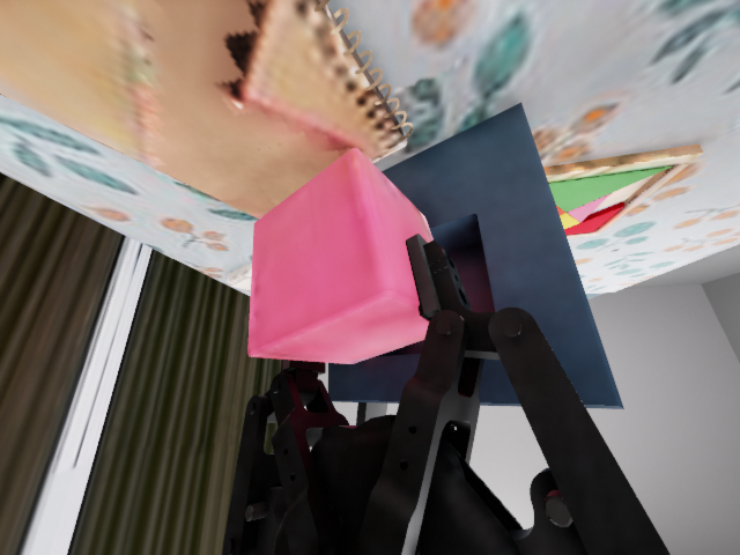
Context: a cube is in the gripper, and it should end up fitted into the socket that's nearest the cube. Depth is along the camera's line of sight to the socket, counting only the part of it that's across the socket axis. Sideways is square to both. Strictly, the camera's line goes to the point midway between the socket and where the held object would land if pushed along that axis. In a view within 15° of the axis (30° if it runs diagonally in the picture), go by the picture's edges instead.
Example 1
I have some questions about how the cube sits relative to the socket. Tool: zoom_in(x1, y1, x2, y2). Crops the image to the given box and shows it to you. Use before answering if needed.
zoom_in(230, 130, 550, 450)
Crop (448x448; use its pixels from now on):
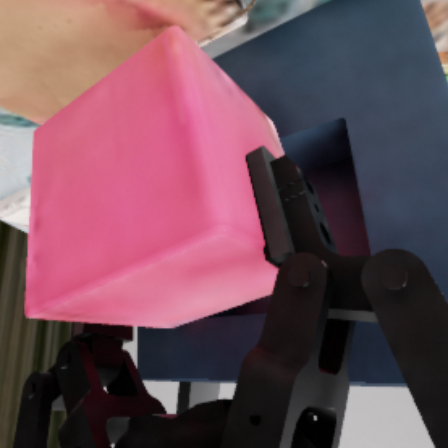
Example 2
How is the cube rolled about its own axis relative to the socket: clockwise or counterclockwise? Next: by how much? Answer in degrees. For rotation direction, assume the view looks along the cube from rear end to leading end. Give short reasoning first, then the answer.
Across its leading end, its midline runs from (159, 253) to (299, 189)
Matched to the socket, that would run from (158, 239) to (303, 206)
So it's rolled about 12° counterclockwise
Answer: 12° counterclockwise
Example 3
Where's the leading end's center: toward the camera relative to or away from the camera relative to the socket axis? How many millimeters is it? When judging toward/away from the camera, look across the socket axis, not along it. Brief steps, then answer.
Leading end at (222, 224), socket at (267, 222)
Gap along the axis ≈ 2.3 mm
Pushed straight in, it lands at (225, 226)
Its miss has a component of 35.1 px away from the camera
Scale that way ≈ 2.04 px/mm
Offset = 35.1 / 2.04 = 17.2 mm
Answer: 17.2 mm away
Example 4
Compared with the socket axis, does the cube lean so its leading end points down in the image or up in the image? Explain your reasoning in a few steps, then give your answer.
Leading end at (222, 224)
50 mm back along its center line: (146, 184)
If it were straight, that would be at (148, 189)
The difference has a component of 4.0 px up in the image
At about 3.0 px/mm, that's 4.0 / 3.0 = 1.3 mm
Its rear end leans asin(1.3 / 50) = 1° that way, so its leading end points down in the image
Answer: down
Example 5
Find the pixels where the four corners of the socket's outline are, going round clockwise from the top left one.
(190, 167), (344, 116), (383, 304), (195, 318)
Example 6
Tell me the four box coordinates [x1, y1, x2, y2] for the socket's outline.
[190, 116, 383, 318]
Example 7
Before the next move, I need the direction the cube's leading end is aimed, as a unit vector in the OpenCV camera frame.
[0.56, 0.31, 0.77]
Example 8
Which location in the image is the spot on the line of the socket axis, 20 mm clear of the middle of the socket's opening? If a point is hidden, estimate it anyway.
(245, 209)
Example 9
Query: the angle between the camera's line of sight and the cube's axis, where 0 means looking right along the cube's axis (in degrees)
35
